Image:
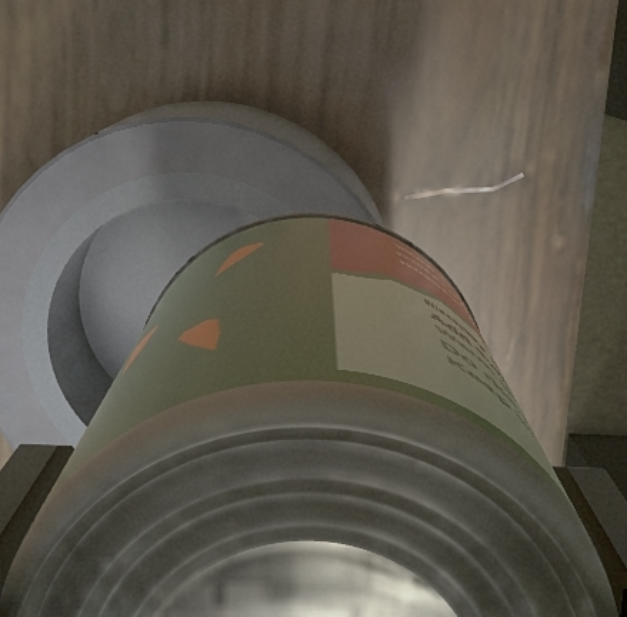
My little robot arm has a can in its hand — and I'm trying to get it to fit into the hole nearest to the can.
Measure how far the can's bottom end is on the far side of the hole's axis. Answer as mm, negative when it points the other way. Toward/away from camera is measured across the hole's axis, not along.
-13
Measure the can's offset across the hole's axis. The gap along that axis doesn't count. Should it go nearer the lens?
No
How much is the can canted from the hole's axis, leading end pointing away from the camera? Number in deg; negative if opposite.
0
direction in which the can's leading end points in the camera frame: [0.00, -0.25, 0.97]
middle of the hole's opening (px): (189,339)
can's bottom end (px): (311,384)
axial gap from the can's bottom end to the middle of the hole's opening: 53 mm
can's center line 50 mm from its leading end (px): (309,493)
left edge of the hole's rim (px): (48,310)
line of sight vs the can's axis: 18°
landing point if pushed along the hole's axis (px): (312,312)
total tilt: 0°
